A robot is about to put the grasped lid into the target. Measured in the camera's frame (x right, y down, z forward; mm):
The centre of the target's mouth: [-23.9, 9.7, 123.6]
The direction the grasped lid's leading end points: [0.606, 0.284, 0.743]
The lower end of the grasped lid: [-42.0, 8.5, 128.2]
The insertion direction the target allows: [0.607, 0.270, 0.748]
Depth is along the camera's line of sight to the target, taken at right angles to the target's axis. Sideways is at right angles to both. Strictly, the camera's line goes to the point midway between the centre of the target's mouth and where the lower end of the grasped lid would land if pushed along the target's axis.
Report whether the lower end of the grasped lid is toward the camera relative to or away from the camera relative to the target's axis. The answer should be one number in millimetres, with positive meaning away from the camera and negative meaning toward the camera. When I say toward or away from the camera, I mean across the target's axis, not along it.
16.7
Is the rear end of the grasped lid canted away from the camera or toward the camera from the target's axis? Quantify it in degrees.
0 degrees
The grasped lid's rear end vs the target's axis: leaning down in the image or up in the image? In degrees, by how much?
up, 1 degree
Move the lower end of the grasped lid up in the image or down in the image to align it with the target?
up
